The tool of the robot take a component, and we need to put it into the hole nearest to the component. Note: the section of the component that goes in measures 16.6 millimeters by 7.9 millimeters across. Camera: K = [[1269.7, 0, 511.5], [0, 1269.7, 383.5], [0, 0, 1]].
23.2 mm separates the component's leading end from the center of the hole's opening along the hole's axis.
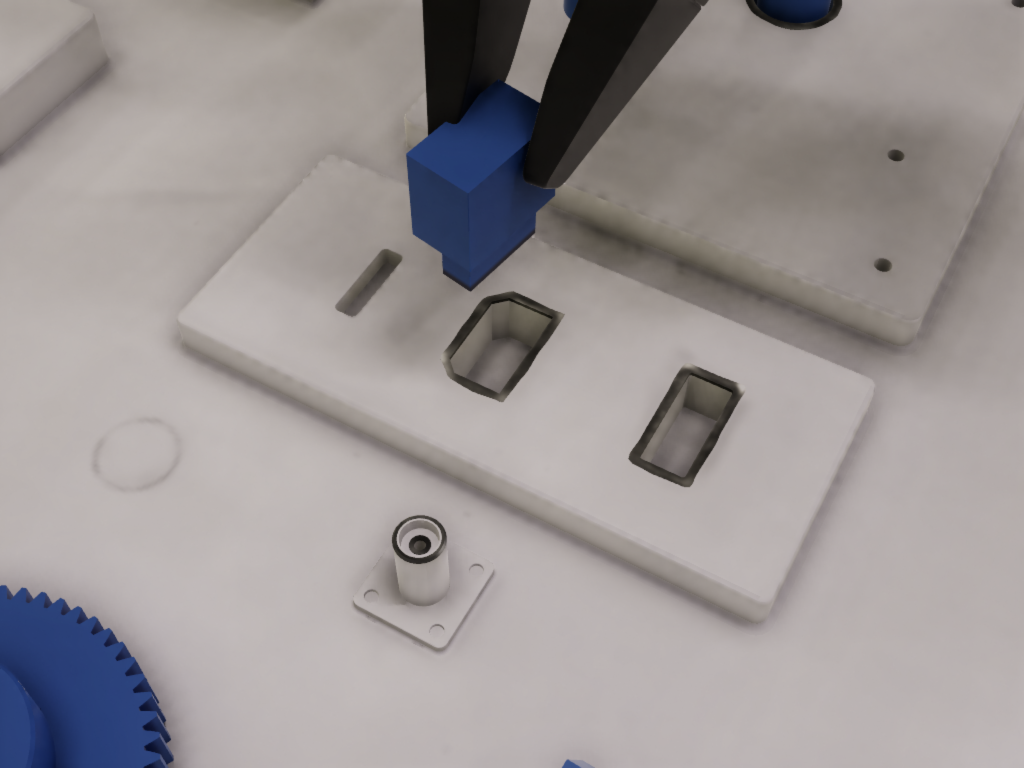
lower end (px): (485,249)
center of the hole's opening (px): (498,341)
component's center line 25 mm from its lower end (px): (483,139)
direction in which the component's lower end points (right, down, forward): [-0.01, 0.57, 0.82]
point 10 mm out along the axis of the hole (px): (498,306)
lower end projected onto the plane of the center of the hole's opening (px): (486,337)
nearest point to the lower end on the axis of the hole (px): (498,254)
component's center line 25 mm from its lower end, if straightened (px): (483,136)

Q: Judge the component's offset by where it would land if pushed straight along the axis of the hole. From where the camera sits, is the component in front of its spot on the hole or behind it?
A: behind

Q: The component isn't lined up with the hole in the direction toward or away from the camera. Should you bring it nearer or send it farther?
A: Nearer

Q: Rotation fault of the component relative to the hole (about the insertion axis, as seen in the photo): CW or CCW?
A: CW

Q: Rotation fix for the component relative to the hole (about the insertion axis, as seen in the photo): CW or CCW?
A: CCW

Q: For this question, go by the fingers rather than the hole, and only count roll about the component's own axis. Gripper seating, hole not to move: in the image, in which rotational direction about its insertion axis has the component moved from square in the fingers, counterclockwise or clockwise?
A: Clockwise

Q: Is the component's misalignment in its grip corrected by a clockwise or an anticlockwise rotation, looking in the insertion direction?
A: Anticlockwise

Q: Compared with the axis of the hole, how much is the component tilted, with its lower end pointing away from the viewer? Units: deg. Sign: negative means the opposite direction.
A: 2

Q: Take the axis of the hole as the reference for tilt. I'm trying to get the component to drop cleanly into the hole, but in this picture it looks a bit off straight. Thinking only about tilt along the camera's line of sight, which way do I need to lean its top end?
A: Away from the camera

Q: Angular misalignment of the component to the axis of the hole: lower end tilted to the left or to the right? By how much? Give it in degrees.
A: 0°

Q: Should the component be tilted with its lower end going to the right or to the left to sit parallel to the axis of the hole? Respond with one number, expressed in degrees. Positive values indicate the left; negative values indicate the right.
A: 0
